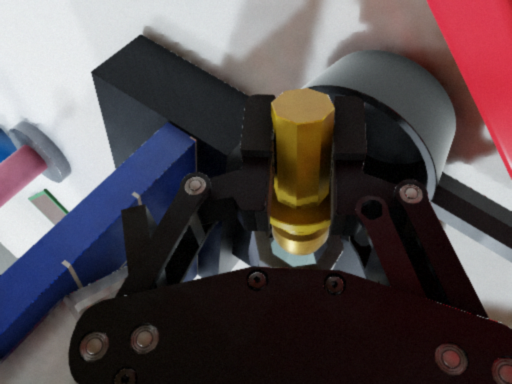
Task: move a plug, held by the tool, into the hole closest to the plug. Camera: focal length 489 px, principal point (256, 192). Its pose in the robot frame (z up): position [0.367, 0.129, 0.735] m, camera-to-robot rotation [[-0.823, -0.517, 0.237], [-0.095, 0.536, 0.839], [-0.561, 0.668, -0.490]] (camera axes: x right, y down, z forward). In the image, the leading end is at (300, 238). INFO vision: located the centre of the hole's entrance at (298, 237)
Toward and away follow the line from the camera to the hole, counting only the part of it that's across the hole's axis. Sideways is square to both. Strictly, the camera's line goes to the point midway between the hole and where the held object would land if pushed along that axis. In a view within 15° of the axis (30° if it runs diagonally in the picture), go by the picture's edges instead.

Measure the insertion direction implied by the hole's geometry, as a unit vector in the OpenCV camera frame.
[-0.09, 0.54, 0.84]
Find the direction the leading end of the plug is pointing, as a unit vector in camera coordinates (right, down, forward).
[0.05, 0.71, 0.70]
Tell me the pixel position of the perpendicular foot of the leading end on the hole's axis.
(300, 232)
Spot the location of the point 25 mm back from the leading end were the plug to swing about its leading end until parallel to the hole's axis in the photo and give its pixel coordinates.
(315, 197)
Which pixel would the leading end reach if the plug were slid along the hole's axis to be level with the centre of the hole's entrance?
(298, 243)
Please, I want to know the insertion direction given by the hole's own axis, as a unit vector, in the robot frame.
[0.00, 1.00, 0.00]
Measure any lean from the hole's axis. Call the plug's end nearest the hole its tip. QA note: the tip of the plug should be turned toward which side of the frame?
Left
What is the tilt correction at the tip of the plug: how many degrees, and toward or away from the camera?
9° away from the camera
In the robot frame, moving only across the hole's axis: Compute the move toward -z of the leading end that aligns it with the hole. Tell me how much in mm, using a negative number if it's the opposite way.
2
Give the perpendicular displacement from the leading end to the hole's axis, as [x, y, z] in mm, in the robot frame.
[1.0, 0.0, -1.8]
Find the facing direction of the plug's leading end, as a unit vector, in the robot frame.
[-0.25, 0.96, 0.10]
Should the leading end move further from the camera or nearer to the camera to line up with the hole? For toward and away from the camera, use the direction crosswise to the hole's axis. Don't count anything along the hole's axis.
Further
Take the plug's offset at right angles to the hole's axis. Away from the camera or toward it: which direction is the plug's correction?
Away from the camera.
